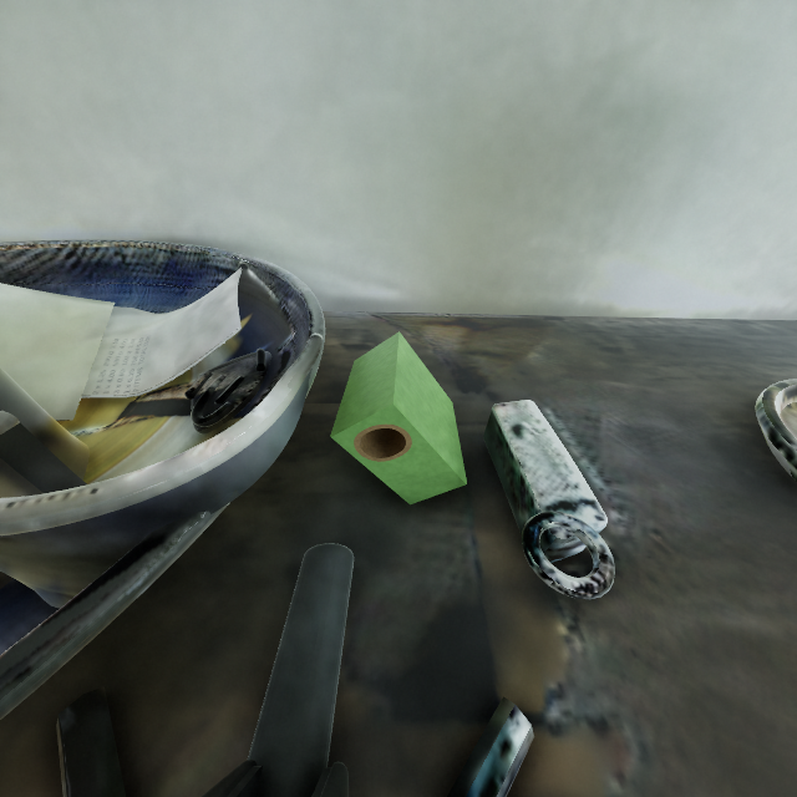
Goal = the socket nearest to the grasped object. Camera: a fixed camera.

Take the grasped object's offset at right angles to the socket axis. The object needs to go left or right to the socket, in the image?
Right
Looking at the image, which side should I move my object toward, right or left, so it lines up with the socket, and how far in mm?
Right, 9 mm
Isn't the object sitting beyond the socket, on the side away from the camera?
Yes
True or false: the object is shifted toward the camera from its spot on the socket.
False
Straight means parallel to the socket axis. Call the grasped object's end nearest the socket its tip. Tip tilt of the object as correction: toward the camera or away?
As correction, the tip should be tilted 2° away from the camera.
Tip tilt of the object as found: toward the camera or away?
As found, the tip is tilted 2° toward the camera.
